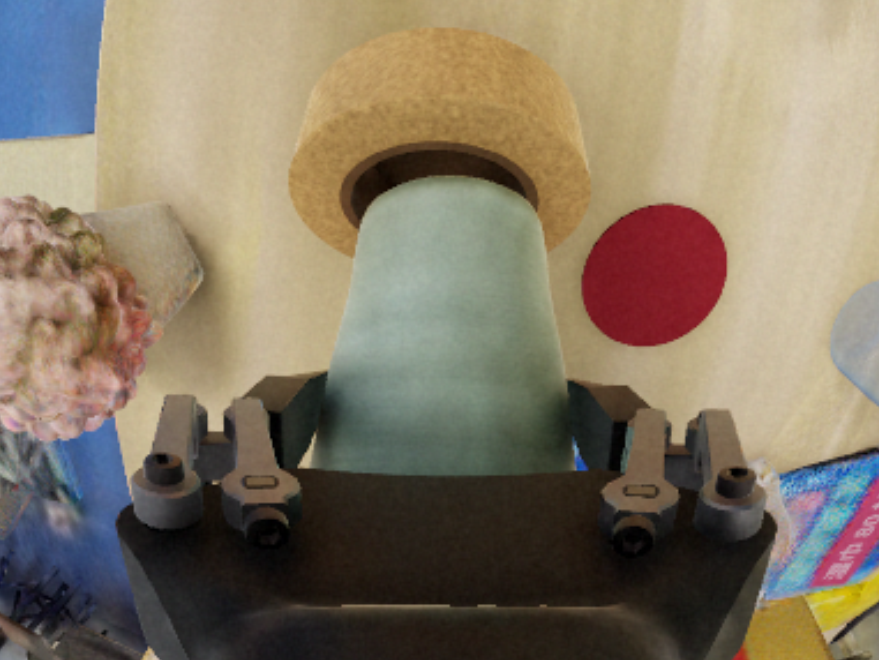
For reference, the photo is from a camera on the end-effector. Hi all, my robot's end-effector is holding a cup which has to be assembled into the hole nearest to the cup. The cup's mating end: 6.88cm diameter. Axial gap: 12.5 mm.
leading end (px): (451, 224)
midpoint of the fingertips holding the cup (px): (446, 381)
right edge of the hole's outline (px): (526, 209)
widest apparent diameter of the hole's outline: 177 px
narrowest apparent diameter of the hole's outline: 102 px
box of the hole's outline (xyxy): [350, 150, 527, 252]
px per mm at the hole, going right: 2.5
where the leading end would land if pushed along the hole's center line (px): (451, 197)
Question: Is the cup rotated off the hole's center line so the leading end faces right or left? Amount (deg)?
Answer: 0°
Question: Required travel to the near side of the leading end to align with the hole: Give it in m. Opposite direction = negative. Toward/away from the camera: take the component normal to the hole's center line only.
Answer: -0.0071
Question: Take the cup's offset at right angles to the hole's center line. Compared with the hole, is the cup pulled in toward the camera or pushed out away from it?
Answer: Pulled in
